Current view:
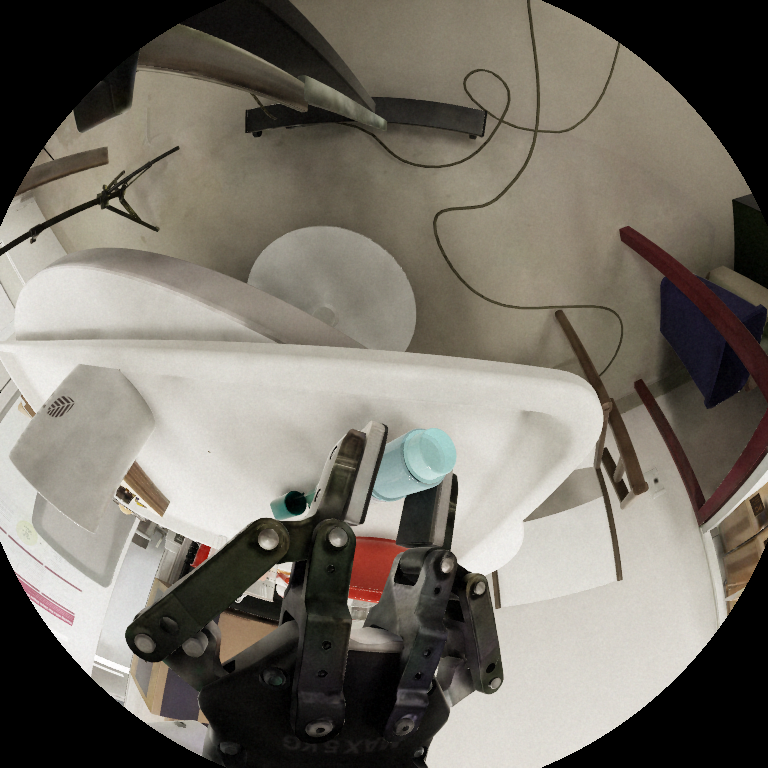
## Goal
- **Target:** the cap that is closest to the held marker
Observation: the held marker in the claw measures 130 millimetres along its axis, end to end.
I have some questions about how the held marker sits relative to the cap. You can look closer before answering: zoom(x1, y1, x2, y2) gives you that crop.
zoom(270, 450, 370, 550)
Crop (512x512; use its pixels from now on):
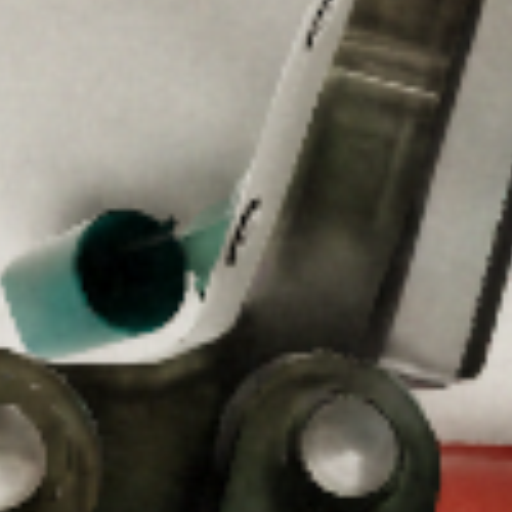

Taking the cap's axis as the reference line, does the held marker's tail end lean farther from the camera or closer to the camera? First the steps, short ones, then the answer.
If it were straight, the held marker would be seen about 33° from end-on
It's seen about 18° from end-on
Its tail end leans 33 - 18 = 15° closer to the camera, so its leading end points farther from the camera
Final answer: Closer

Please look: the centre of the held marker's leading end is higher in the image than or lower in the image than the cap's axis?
Lower

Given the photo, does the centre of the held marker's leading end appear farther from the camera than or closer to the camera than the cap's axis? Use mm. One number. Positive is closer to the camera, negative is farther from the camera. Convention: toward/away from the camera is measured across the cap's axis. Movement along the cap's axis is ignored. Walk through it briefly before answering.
Leading end at (229, 260), cap at (132, 271)
Gap along the axis ≈ 9.9 mm
Pushed straight in, it lands at (194, 273)
Its miss has a component of 56.3 px farther from the camera
Scale that way ≈ 6.07 px/mm
Offset = 56.3 / 6.07 = 9.3 mm
Final answer: -9.3
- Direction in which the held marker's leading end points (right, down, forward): [-0.50, 0.46, 0.73]
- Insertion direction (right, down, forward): [-0.67, 0.49, 0.55]
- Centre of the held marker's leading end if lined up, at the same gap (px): (165, 258)
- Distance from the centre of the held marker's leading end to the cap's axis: 9.8 mm
